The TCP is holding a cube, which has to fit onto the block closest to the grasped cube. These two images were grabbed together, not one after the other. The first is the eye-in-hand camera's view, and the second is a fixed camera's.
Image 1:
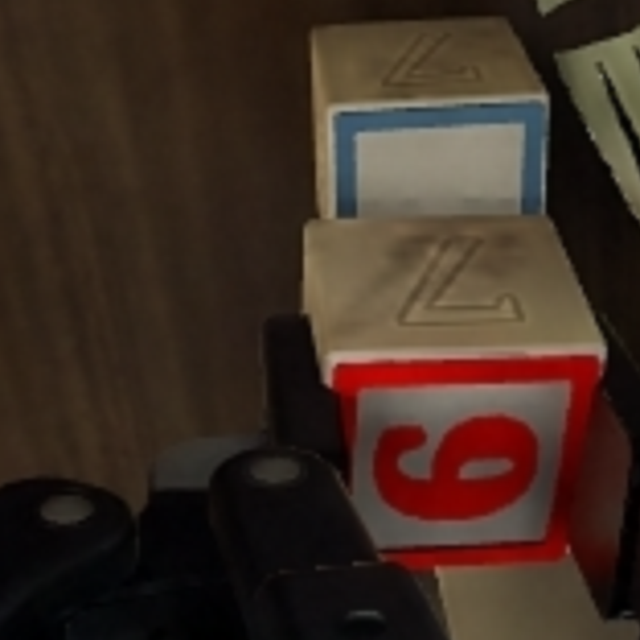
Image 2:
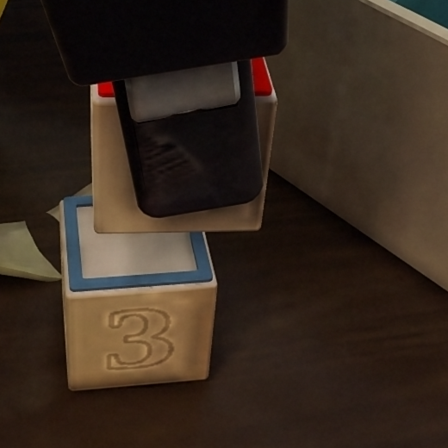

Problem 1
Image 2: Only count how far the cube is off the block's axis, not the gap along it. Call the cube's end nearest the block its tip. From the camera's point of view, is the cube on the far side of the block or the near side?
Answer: The near side
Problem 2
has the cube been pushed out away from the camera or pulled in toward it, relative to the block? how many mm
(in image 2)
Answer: pulled in toward the camera, 4.5 mm
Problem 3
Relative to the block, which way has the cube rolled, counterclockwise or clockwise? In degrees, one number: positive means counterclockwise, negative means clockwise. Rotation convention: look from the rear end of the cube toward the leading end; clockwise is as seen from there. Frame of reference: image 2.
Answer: -3
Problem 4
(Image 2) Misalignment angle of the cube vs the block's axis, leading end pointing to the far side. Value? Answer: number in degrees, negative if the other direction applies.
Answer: 0
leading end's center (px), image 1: (420, 319)
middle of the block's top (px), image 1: (440, 205)
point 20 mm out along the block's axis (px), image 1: (466, 282)
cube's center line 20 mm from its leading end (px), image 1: (444, 414)
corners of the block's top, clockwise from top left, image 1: (332, 114), (547, 101), (538, 288), (338, 303)
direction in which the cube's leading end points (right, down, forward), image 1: [-0.03, -0.49, 0.87]
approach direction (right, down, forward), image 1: [-0.04, -0.49, 0.87]
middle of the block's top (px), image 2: (134, 235)
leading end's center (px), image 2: (171, 182)
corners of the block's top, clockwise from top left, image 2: (61, 196), (192, 188), (215, 278), (69, 289)
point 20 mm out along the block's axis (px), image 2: (136, 158)
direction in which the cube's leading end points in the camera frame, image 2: [-0.03, 0.80, 0.60]
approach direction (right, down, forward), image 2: [-0.03, 0.80, 0.60]
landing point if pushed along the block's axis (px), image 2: (167, 251)
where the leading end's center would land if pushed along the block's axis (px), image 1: (400, 247)
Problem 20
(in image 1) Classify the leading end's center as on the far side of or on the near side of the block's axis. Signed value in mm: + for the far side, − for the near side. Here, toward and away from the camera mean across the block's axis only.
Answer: 4.5
